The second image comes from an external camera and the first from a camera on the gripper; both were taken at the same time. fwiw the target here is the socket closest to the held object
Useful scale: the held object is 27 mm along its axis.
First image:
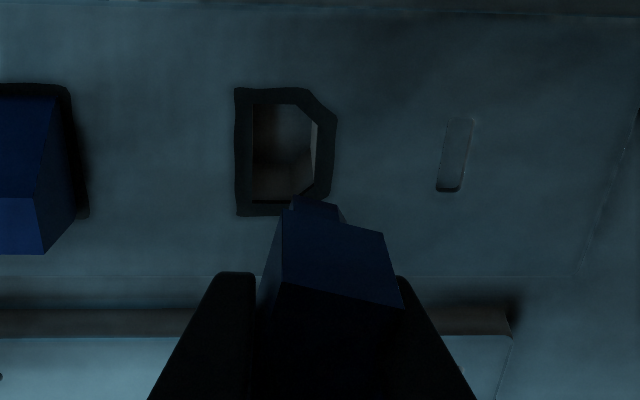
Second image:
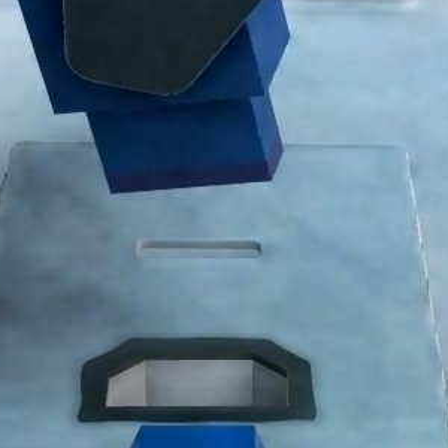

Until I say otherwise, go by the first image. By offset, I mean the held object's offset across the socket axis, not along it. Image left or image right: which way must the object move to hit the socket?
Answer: Image left
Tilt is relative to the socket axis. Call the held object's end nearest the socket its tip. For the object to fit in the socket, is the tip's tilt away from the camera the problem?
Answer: Yes
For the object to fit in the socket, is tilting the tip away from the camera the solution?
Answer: No
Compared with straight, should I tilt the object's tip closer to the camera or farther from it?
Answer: Closer to the camera.
